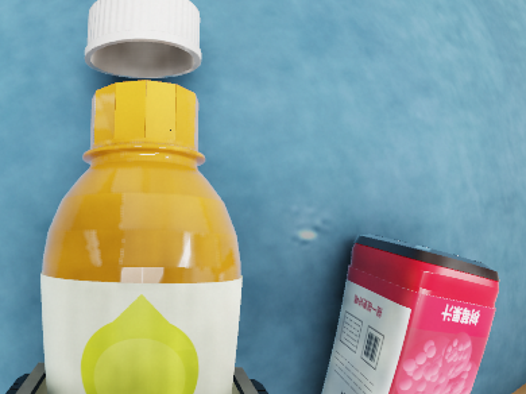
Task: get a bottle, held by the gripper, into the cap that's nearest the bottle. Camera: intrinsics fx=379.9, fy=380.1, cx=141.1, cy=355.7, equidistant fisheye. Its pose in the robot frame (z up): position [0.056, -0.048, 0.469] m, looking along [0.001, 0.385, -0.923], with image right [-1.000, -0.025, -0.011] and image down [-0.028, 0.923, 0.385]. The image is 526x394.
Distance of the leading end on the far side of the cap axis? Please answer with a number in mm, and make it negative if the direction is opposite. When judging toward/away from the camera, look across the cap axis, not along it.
-7.1
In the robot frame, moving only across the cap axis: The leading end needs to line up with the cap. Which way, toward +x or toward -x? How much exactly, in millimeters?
+x, 1.4 mm
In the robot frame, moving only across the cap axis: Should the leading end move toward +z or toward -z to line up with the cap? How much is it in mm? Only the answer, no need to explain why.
-z, 7.1 mm
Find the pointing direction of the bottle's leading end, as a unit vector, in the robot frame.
[0.01, -1.00, -0.07]
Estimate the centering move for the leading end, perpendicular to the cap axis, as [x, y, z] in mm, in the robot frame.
[1.4, 0.0, -7.1]
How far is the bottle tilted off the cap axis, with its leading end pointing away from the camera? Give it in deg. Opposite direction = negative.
+4
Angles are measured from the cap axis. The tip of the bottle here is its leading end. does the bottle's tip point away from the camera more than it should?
yes
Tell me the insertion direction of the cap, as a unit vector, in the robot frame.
[0.00, -1.00, 0.00]
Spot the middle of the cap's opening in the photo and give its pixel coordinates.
(142, 61)
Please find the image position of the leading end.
(145, 99)
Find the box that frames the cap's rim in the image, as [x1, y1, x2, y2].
[90, 41, 194, 76]
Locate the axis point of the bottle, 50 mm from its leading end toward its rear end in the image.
(142, 241)
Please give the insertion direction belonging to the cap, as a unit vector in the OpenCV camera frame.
[0.03, -0.92, -0.38]
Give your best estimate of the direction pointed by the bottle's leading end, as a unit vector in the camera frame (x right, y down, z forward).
[0.02, -0.95, -0.32]
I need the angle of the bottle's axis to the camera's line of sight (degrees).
70 deg
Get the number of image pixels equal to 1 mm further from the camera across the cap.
1.0
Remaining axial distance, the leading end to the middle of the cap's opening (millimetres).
17.6 mm
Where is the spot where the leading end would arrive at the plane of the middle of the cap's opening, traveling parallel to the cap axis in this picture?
(146, 54)
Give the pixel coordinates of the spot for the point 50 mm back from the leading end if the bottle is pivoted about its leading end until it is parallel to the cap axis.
(141, 241)
